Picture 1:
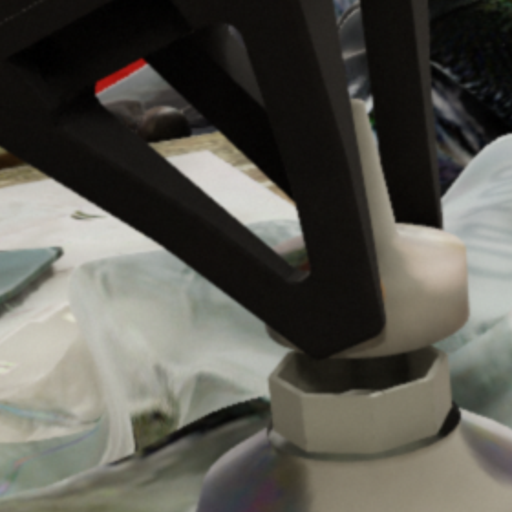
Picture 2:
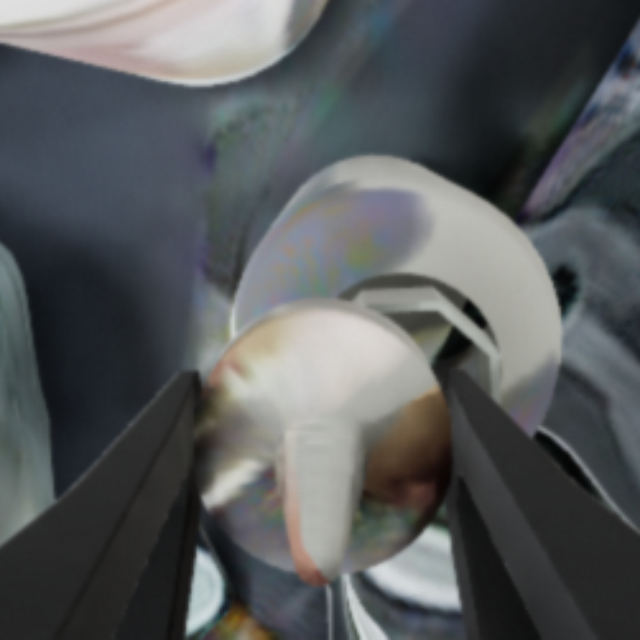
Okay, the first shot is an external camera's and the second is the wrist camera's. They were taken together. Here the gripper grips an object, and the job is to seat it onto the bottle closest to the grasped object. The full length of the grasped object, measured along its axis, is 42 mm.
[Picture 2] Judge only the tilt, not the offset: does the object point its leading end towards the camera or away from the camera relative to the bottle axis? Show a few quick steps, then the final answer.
If it were straight, the object would be seen about 23° from end-on
It's seen about 21° from end-on
Its tail end leans 23 - 21 = 2° towards the camera, so its leading end points away from the camera
=> away
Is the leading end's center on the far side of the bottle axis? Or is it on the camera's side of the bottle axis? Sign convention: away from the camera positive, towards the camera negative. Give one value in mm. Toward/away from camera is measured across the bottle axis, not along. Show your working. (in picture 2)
Picture 2: leading end at (322, 413), bottle at (407, 393)
Picture 1: leading end at (368, 322), bottle at (358, 364)
Let g be the gap along the axis, d the offset away from picture 2's camera, and s the offset to the right in picture 2
s ≈ -13.8 mm
In picture 2 it looks 0.1 mm out along the axis: 0.37 g + 0.92 d + 0.14 s = 0.1
In picture 1 it looks 7.5 mm out along the axis: 0.93 g + 0.09 d - 0.35 s = 7.5
Solving: g = 2.8 mm, d = 1.1 mm
=> +1.1
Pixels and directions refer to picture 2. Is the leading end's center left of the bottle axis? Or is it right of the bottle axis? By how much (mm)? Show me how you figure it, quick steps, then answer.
Leading end at (322, 413), bottle at (407, 393)
Gap along the axis ≈ 2.8 mm
Pushed straight on, it lands at (322, 406)
Its miss has a component of 85.8 px left
Scale that way ≈ 6.24 px/mm
Offset = 85.8 / 6.24 = 13.7 mm
=> left, 13.7 mm
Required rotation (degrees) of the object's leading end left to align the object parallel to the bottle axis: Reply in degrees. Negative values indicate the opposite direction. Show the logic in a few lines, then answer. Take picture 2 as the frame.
Leading end at (322, 413)
30 mm back along its center line: (319, 510)
If it were straight, that would be at (316, 517)
The difference has a component of 4.0 px right
At about 8.59 px/mm, that's 4.0 / 8.59 = 0.5 mm
Its tail end leans asin(0.5 / 30) = 1° that way, so its leading end points left
=> -1
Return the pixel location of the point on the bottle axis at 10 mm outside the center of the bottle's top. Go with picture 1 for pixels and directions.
(352, 311)
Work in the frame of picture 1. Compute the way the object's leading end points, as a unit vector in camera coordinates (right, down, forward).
[0.05, 0.93, 0.35]
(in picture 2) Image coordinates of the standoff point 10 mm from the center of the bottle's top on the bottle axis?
(414, 419)
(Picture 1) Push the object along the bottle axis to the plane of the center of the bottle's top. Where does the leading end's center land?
(369, 336)
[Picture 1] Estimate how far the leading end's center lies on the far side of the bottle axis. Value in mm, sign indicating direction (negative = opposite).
+13.6
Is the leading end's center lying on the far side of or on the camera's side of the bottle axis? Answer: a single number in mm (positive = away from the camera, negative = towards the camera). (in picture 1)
+13.6
